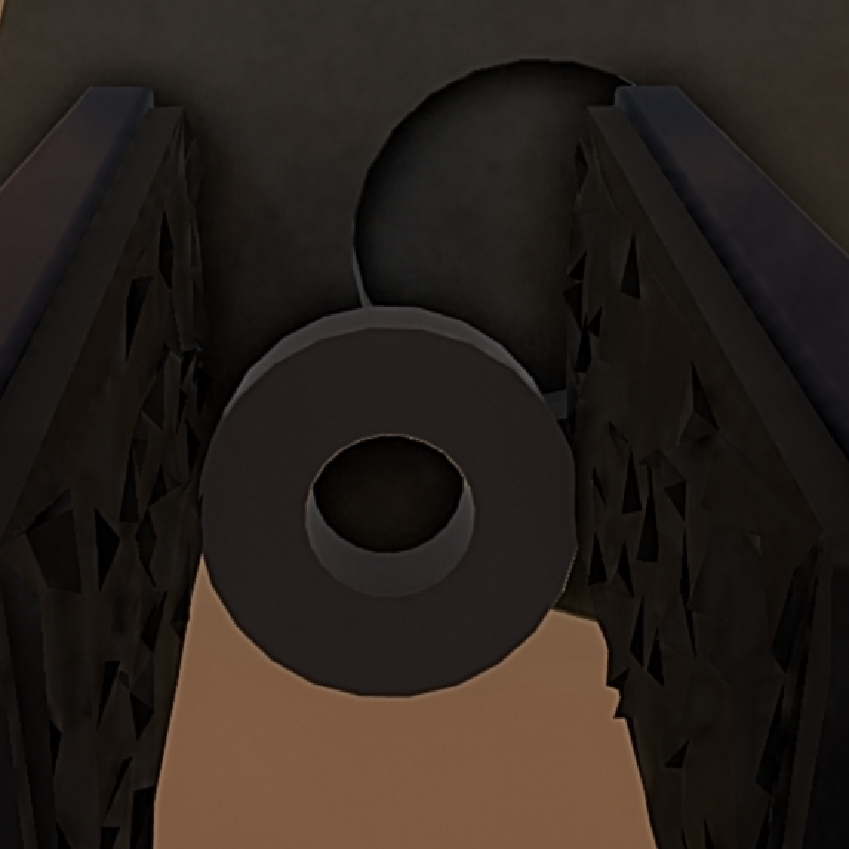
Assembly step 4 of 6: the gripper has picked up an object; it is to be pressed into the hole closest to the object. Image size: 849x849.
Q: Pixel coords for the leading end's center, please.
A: (387, 477)

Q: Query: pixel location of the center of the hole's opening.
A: (536, 247)

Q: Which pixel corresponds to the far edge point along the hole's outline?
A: (570, 418)

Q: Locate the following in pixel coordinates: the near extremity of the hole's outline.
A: (499, 62)

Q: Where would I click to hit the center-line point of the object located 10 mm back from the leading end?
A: (390, 519)

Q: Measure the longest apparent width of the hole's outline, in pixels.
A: 372

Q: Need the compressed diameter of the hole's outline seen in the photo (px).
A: 359

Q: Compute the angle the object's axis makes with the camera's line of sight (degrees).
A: 15

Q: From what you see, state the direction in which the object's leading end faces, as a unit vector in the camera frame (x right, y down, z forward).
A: [-0.05, -0.19, 0.98]

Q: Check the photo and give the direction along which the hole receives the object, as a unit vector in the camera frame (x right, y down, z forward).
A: [-0.05, -0.29, 0.95]

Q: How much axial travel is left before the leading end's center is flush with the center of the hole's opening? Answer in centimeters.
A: Can't tell exactly from nearly end-on: probably 0 to 0.6 cm. A look from the side would settle it.

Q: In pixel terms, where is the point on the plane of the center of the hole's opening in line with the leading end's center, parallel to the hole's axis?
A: (387, 458)

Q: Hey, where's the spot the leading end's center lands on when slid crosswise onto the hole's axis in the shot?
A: (543, 259)

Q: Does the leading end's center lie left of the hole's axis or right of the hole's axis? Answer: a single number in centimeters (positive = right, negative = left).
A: -1.3

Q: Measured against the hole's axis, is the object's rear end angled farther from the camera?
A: No

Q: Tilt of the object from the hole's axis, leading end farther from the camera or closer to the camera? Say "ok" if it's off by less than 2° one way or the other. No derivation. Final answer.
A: Farther

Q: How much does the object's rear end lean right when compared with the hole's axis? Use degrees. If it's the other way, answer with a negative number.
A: 1

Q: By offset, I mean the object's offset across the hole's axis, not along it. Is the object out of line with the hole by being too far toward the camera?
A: No

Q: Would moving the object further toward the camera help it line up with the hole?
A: Yes
